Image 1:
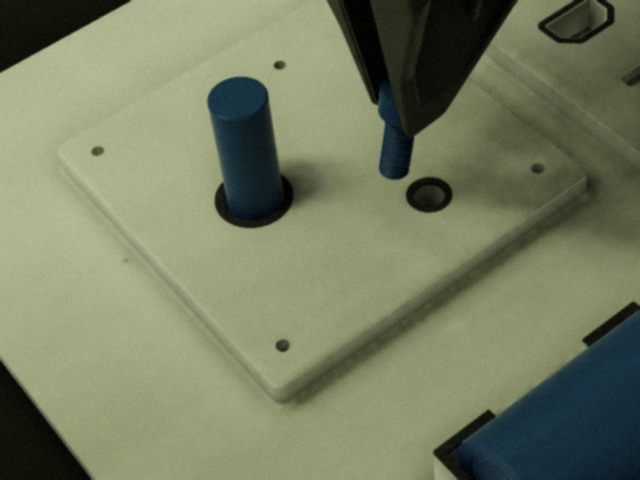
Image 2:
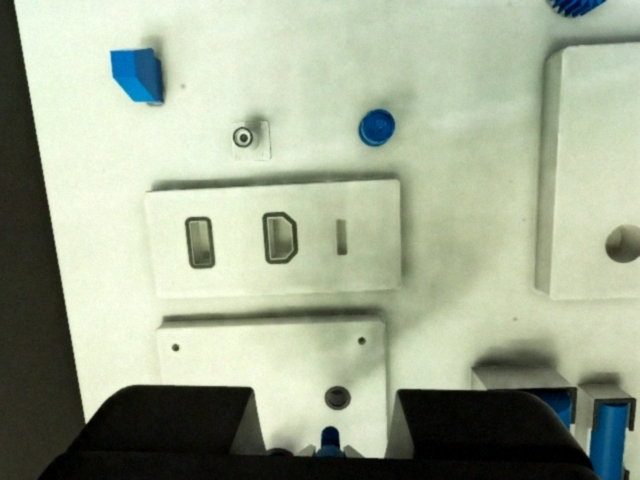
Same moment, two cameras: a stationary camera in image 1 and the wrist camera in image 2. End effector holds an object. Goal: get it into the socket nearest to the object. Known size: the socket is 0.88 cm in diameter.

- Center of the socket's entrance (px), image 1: [429, 194]
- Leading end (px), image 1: [393, 169]
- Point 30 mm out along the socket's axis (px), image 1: [427, 120]
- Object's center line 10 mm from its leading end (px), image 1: [397, 141]
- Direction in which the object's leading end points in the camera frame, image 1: [-0.06, 0.70, 0.71]
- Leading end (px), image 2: [330, 434]
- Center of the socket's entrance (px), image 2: [337, 398]
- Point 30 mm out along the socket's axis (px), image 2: [338, 441]
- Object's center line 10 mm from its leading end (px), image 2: [329, 446]
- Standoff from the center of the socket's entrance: 13.9 mm
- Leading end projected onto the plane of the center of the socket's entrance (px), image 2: [330, 415]
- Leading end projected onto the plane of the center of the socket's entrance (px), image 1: [395, 202]
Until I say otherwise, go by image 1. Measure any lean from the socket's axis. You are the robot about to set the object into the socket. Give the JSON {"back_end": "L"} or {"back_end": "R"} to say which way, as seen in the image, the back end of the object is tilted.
{"back_end": "R"}
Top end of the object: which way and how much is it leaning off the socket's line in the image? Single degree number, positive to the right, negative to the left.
8°
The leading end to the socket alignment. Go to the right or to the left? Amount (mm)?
9.4 mm right
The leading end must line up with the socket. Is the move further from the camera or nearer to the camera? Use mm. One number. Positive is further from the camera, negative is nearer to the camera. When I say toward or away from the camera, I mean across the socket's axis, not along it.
2.5
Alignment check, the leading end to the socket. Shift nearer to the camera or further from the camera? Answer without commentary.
Further
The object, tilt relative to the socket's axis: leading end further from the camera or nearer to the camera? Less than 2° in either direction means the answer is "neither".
Nearer
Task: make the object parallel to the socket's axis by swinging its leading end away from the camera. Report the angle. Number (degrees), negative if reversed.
7
